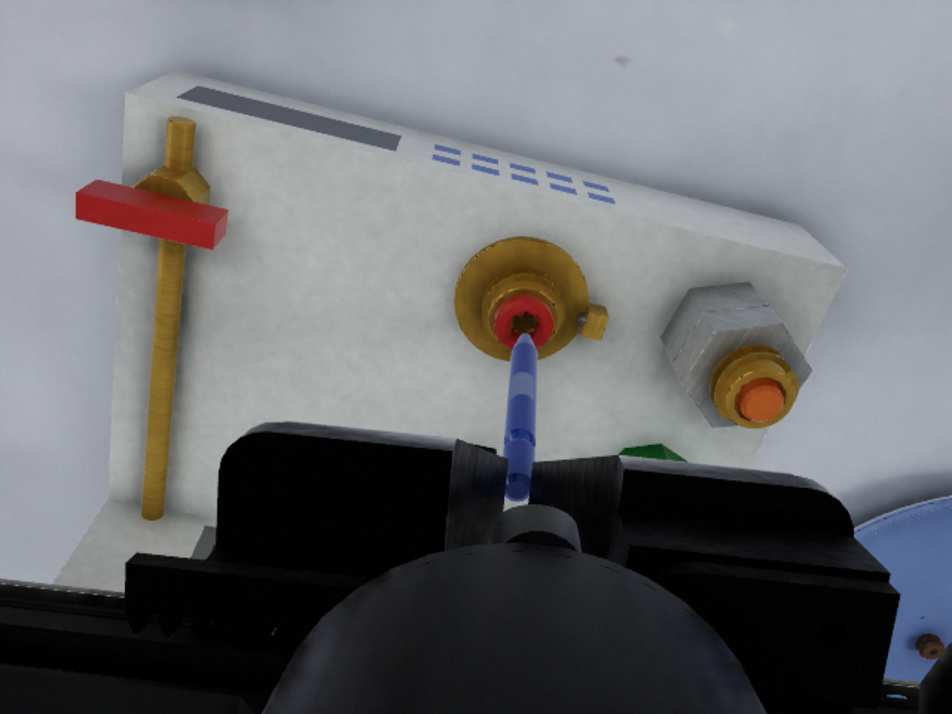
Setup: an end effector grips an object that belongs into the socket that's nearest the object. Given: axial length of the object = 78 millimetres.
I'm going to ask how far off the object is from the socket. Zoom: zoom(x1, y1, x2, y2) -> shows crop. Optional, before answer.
zoom(440, 240, 590, 390)
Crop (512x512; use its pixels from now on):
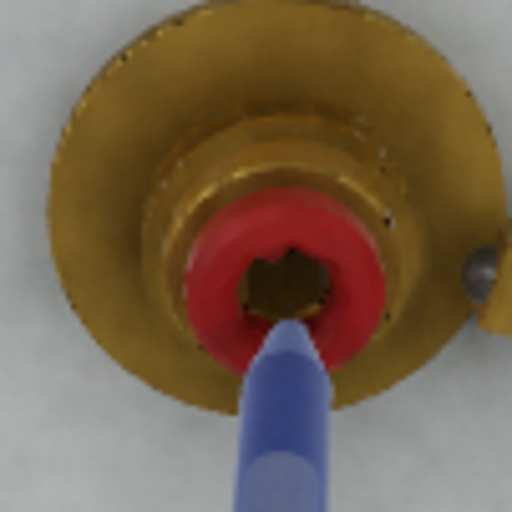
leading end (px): (289, 336)
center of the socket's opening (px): (285, 301)
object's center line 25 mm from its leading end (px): (282, 470)
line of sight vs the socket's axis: 25.7 degrees
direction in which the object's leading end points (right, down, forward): [0.08, -0.46, 0.89]
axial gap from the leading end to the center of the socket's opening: 2.3 mm
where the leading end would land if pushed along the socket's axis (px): (288, 324)

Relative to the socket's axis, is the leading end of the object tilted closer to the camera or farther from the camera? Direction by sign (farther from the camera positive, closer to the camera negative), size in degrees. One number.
+0.9

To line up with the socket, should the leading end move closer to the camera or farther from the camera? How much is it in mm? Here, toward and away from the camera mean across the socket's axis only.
closer, 2.4 mm

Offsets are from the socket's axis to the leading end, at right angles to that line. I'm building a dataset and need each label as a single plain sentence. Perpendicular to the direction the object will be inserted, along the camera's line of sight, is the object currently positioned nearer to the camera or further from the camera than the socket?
It is positioned further from the camera.
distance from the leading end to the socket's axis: 2.4 mm
